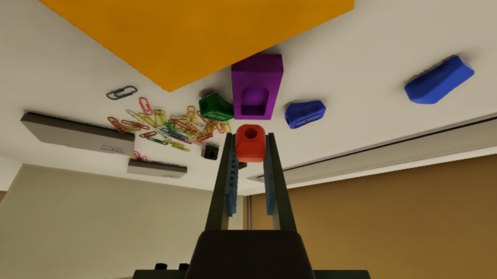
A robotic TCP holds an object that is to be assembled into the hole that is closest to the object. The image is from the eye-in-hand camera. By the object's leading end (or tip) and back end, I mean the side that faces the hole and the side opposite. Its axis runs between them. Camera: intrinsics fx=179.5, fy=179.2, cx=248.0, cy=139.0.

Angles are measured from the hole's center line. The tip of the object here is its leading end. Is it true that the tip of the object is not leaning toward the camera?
Yes

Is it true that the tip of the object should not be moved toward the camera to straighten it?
No

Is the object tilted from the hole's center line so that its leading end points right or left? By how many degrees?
Right, 1 degree

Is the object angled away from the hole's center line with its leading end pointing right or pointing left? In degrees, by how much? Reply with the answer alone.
Right, 1 degree

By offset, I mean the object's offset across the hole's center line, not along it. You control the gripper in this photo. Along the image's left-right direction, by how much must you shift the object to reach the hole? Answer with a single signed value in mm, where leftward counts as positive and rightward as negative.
-3.1 mm

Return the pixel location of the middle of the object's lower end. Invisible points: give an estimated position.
(250, 139)

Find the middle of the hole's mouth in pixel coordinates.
(254, 102)

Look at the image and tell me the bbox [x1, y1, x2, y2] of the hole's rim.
[240, 86, 268, 115]

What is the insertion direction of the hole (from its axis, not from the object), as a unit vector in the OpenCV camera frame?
[-0.01, -0.90, 0.44]

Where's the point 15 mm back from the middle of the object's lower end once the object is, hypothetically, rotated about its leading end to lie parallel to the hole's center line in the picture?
(250, 159)

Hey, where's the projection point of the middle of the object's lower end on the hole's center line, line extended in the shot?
(254, 140)
